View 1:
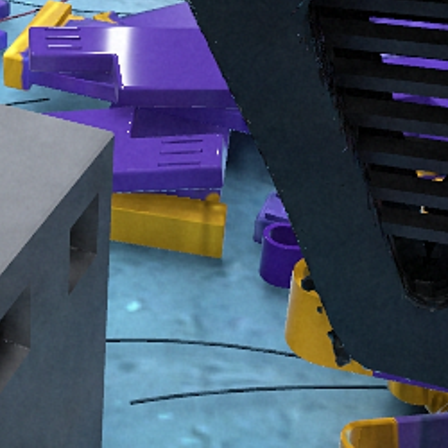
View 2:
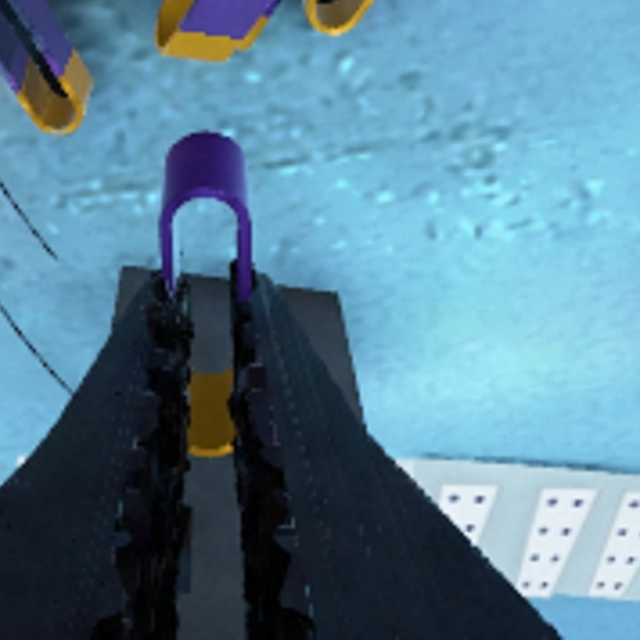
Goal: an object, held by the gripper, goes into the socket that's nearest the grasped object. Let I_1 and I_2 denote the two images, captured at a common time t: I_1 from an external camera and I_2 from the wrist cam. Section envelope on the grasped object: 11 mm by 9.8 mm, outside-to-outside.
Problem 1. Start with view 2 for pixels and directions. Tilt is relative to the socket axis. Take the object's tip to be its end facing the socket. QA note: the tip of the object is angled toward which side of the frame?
Right
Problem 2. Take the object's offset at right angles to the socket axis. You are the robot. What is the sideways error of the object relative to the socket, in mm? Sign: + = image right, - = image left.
+3.5 mm
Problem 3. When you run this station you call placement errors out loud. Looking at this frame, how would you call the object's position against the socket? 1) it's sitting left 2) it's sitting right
2
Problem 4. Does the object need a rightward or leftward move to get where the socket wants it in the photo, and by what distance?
Leftward, 3.5 mm
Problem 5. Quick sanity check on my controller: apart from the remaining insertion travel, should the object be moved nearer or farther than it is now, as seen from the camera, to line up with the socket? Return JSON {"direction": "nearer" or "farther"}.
{"direction": "farther"}
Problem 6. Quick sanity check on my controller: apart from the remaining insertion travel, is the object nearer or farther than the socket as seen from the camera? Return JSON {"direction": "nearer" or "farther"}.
{"direction": "nearer"}
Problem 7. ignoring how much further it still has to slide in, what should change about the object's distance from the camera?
make it farther
